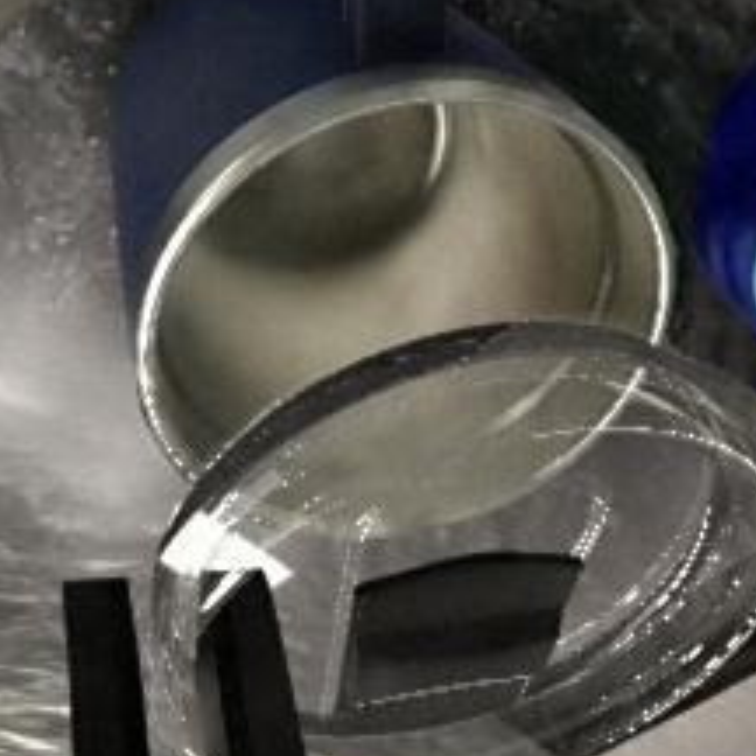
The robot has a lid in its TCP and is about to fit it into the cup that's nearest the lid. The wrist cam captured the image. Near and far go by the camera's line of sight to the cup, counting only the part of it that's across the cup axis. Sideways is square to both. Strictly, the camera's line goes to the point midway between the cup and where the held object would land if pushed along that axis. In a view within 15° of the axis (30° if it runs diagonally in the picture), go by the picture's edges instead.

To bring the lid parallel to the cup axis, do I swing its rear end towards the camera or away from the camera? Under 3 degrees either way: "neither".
neither

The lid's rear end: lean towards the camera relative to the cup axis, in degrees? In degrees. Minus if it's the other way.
-1.3

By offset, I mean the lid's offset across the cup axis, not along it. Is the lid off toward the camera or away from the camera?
away from the camera

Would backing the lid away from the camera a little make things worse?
Yes
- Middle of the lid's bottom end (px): (451, 551)
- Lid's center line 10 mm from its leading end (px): (474, 610)
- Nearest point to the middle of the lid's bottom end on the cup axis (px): (498, 508)
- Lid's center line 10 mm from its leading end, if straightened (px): (474, 609)
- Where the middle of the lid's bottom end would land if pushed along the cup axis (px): (387, 393)
